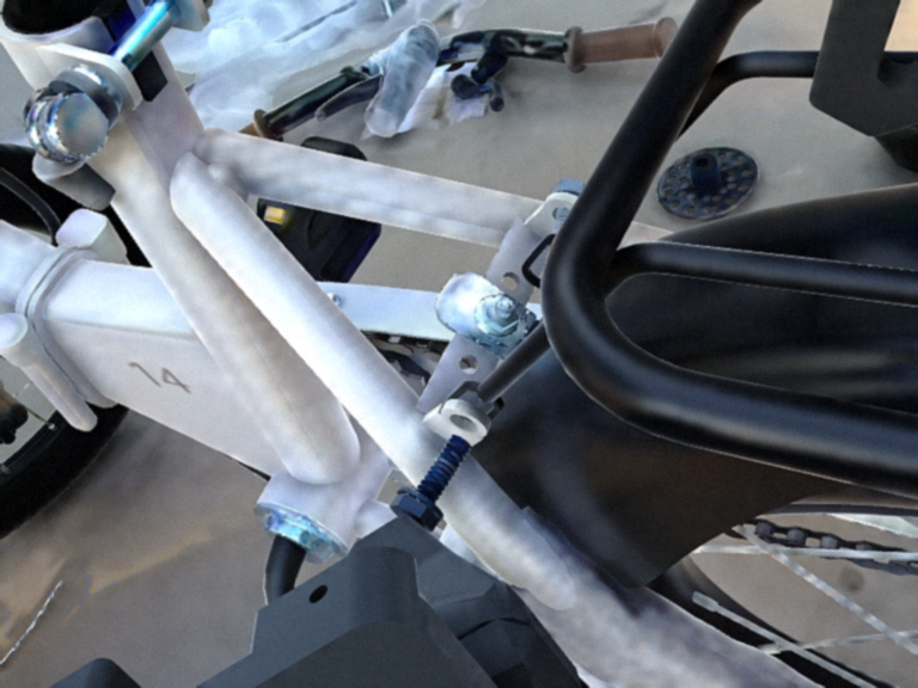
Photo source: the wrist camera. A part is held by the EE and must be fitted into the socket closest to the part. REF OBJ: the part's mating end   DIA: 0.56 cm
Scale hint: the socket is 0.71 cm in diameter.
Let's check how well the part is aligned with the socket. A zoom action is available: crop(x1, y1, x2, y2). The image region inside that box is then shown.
crop(370, 370, 560, 560)
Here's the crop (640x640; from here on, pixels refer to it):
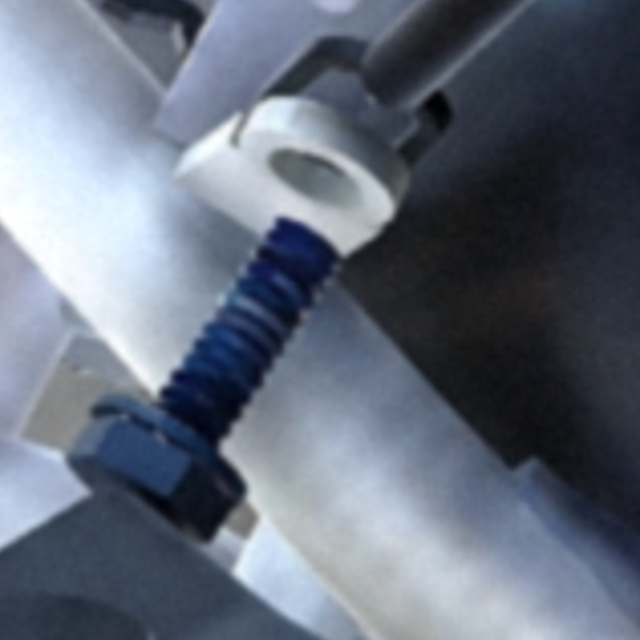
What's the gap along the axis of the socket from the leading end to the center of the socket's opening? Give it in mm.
5.2 mm
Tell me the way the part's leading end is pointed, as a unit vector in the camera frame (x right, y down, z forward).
[0.53, -0.75, 0.40]
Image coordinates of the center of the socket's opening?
[315, 178]
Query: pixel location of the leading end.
[308, 241]
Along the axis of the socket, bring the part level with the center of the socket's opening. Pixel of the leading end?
[339, 180]
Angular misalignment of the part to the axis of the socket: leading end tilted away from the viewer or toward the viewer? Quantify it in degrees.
5° toward
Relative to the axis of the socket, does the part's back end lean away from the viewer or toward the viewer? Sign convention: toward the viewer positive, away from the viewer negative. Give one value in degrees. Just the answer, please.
-5
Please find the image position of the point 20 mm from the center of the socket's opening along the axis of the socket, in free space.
[192, 422]
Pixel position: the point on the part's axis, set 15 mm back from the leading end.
[189, 419]
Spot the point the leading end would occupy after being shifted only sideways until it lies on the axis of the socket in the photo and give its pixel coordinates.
[284, 240]
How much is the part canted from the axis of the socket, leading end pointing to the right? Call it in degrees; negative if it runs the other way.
7
